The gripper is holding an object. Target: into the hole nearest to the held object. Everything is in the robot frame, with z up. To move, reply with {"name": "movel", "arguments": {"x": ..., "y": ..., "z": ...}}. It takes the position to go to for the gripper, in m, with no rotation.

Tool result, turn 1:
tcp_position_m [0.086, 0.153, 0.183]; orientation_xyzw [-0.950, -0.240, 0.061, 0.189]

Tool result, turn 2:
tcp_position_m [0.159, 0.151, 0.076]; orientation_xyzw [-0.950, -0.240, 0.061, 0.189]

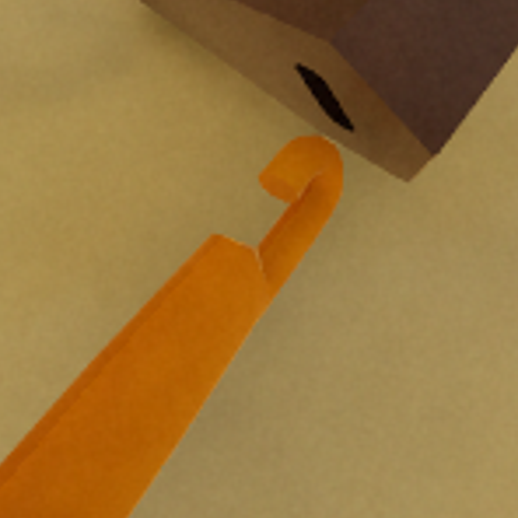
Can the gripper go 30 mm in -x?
{"name": "movel", "arguments": {"x": 0.129, "y": 0.151, "z": 0.076}}
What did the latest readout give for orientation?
[-0.950, -0.240, 0.061, 0.189]
